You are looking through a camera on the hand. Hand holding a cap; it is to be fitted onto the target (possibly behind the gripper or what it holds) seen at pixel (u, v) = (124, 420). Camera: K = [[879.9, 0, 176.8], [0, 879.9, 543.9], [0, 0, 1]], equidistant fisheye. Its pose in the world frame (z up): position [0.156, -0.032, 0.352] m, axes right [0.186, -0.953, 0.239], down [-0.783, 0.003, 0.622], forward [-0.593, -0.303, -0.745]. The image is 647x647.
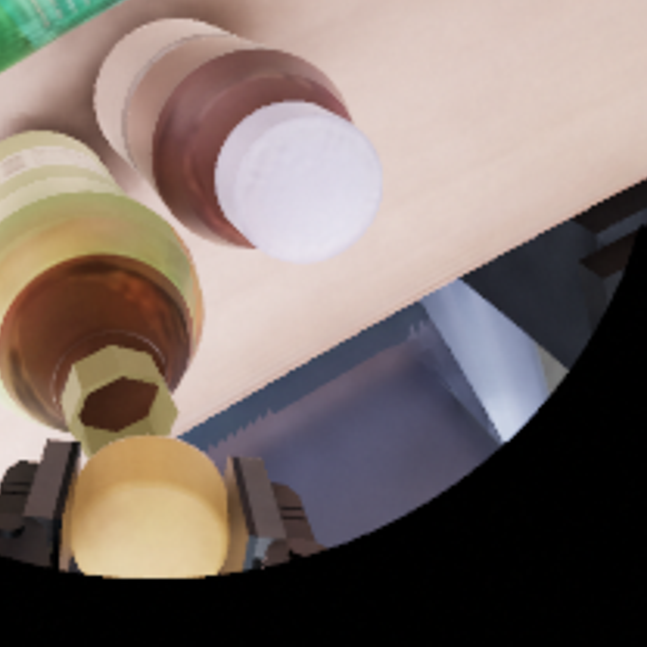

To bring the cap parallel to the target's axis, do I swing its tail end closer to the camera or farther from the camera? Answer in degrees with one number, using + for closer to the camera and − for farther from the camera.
-4
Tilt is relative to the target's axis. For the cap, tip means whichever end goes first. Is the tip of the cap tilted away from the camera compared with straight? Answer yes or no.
yes
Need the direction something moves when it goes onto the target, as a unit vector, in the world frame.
[0.00, 0.00, -1.00]
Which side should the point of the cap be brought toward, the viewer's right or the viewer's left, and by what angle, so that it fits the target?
The viewer's left, 13°
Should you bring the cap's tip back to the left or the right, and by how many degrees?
The left, 13°
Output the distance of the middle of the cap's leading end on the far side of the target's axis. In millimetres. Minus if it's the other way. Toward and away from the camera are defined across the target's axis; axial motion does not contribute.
1.5
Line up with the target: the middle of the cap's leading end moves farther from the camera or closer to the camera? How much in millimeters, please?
1.5 mm closer
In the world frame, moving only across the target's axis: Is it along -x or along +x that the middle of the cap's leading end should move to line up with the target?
+x
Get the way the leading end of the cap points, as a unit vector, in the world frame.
[0.03, -0.23, -0.97]
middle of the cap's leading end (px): x=149, y=496
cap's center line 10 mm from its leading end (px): x=149, y=527
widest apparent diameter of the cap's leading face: 152 px
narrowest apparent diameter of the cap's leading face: 122 px
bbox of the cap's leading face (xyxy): [74, 432, 225, 554]
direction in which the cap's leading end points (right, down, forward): [-0.01, -0.63, 0.78]
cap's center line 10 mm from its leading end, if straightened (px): x=161, y=526
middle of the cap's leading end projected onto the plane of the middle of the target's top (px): x=123, y=426
